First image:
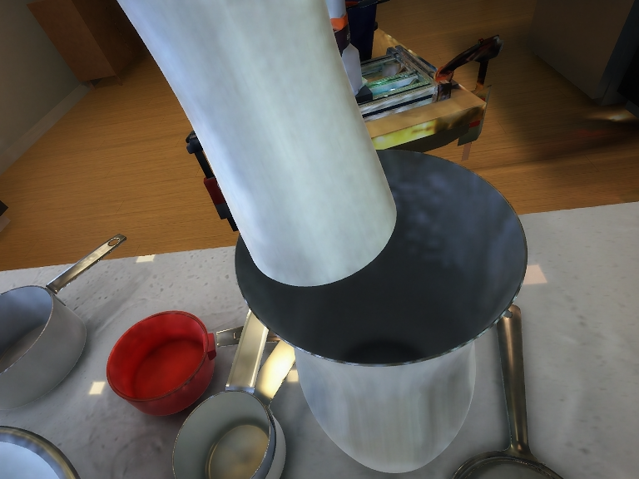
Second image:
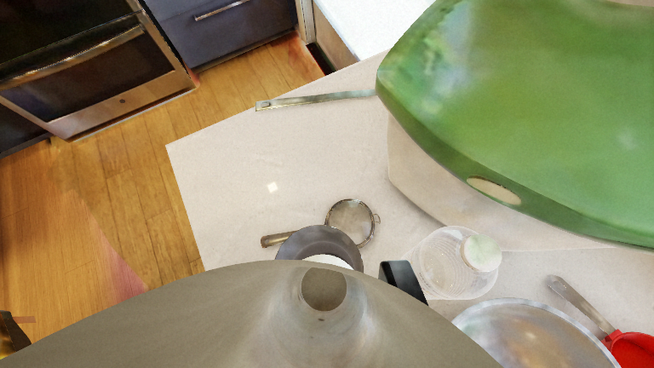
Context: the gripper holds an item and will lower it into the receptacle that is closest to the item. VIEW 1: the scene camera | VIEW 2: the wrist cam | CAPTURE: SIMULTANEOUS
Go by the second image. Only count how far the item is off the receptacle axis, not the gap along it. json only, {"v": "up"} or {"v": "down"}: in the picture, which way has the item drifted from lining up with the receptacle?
{"v": "down"}

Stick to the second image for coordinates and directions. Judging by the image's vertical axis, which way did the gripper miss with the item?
Down

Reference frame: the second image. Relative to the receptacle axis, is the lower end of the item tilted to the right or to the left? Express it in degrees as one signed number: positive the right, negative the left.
-3.3

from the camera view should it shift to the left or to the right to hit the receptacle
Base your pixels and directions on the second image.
to the left

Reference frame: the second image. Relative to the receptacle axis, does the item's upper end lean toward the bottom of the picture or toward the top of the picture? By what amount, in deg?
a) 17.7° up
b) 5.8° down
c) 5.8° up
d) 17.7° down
b

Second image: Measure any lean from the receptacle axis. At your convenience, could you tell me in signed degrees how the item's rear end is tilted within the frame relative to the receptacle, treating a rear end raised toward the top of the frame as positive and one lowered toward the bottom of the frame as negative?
-5.8°
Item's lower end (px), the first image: [321, 226]
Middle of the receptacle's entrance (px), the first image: [368, 229]
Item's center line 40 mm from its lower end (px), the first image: [266, 93]
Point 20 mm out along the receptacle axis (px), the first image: [362, 174]
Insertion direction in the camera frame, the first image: [0.17, 0.66, 0.73]
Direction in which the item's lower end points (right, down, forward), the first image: [0.29, 0.64, 0.71]
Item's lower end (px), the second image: [324, 283]
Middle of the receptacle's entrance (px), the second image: [318, 270]
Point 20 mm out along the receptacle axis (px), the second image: [316, 267]
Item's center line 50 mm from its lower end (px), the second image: [324, 287]
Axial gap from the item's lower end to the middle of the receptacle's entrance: 4 mm
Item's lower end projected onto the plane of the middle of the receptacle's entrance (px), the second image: [325, 284]
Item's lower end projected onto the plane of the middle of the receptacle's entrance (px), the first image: [324, 235]
